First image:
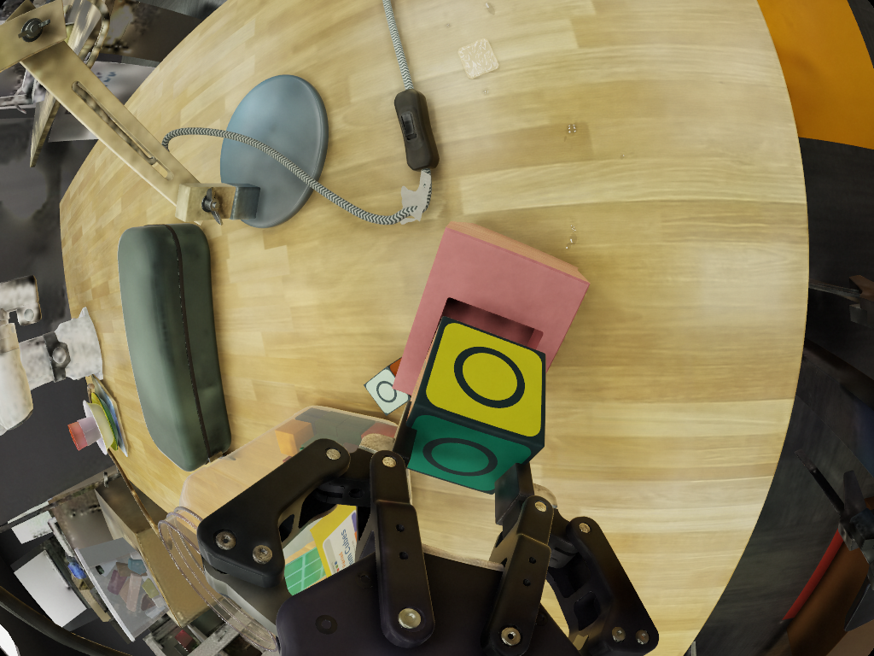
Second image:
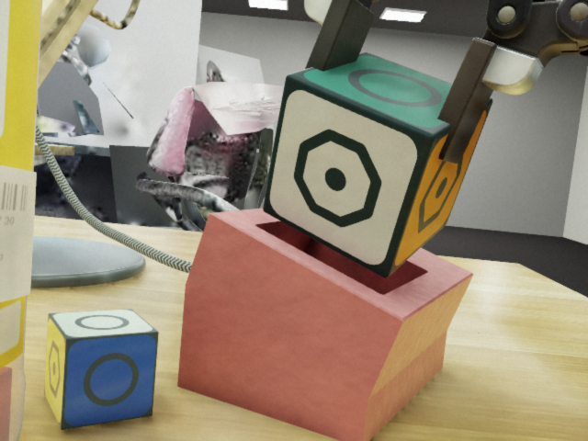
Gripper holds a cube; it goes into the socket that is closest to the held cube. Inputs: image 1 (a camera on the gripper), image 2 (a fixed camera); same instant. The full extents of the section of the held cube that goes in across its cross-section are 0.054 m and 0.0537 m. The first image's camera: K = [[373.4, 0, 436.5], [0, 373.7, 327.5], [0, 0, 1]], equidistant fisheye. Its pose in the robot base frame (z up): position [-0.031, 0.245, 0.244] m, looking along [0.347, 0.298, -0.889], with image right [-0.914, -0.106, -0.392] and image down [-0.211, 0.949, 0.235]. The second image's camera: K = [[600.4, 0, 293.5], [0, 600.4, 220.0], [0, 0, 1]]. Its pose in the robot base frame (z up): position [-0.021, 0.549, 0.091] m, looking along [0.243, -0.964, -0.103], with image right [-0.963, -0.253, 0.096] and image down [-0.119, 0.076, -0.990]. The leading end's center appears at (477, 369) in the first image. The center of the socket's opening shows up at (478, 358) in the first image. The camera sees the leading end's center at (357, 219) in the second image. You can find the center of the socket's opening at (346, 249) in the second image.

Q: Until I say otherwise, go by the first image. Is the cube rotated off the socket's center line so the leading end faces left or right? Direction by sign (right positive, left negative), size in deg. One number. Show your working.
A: Leading end at (477, 369)
50 mm back along its center line: (461, 450)
If it were straight, that would be at (473, 427)
The difference has a component of 10.9 px left
At about 2.4 px/mm, that's 10.9 / 2.4 = 4.5 mm
Its tail end leans asin(4.5 / 50) = 5° that way, so its leading end points right
So: 5
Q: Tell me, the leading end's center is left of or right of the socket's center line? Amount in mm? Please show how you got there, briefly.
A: Leading end at (477, 369), socket at (478, 358)
Gap along the axis ≈ 12.9 mm
Pushed straight in, it lands at (477, 358)
Its miss has a component of 1.0 px left
Scale that way ≈ 1.81 px/mm
Offset = 1.0 / 1.81 = 0.6 mm
So: left, 0.6 mm
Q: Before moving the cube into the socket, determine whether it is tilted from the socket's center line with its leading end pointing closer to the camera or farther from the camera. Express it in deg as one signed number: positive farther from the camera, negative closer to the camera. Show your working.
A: If it were straight, the cube would be seen about 28° from end-on
It's seen about 46° from end-on
Its tail end leans 46 - 28 = 18° farther from the camera, so its leading end points closer to the camera
So: -18
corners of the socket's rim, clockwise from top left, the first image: (447, 296), (544, 332), (504, 411), (417, 381)
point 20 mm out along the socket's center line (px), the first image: (477, 376)
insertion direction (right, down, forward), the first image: [0.12, -0.37, 0.92]
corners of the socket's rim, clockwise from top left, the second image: (253, 224), (319, 215), (429, 271), (382, 295)
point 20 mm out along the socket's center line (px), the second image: (365, 202)
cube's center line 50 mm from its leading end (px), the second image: (391, 96)
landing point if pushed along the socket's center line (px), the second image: (345, 248)
